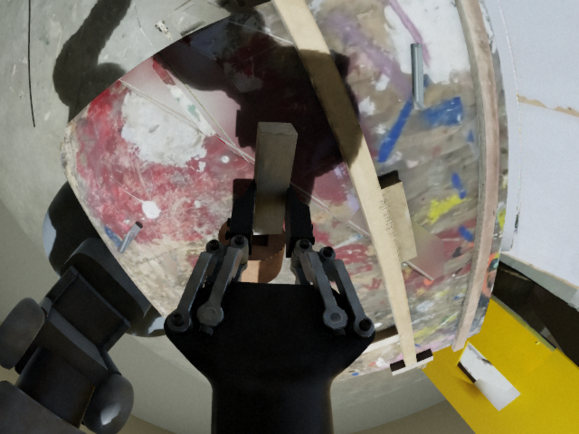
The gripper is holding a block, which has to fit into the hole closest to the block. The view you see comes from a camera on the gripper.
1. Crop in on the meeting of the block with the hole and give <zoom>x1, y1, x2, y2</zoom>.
<zoom>190, 120, 350, 280</zoom>
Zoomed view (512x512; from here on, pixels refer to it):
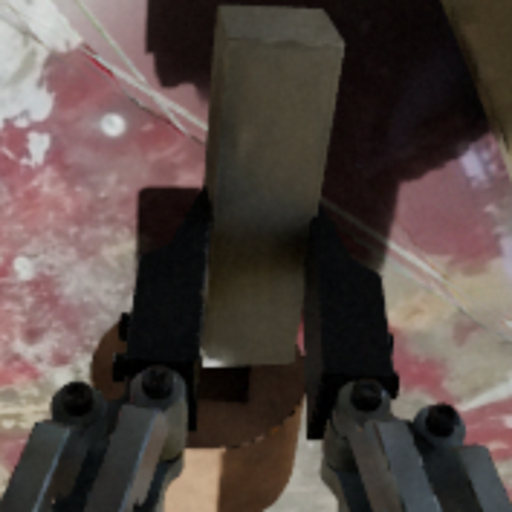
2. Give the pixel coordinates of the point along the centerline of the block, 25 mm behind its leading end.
(251, 260)
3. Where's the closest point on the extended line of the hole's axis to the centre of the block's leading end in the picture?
(200, 333)
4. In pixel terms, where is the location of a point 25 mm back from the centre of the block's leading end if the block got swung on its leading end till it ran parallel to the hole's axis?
(249, 261)
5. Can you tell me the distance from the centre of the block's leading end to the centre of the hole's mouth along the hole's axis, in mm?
11.7
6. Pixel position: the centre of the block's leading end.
(243, 339)
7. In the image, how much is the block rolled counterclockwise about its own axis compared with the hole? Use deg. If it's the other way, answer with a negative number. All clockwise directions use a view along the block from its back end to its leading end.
12
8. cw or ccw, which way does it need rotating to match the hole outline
cw
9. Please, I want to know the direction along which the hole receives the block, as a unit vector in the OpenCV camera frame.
[-0.12, 0.75, 0.65]
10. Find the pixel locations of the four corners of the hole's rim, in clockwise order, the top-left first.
(154, 331), (253, 340), (247, 403), (141, 393)
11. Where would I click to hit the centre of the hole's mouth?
(199, 366)
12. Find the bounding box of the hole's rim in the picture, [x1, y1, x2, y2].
[141, 331, 253, 403]
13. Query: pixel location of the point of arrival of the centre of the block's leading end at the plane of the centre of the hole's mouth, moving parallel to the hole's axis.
(240, 372)
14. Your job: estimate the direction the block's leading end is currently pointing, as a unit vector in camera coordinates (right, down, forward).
[-0.13, 0.76, 0.64]
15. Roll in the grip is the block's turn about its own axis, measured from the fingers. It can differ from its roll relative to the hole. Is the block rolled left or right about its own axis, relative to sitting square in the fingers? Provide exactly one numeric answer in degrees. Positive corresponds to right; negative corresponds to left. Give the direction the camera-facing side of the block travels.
9
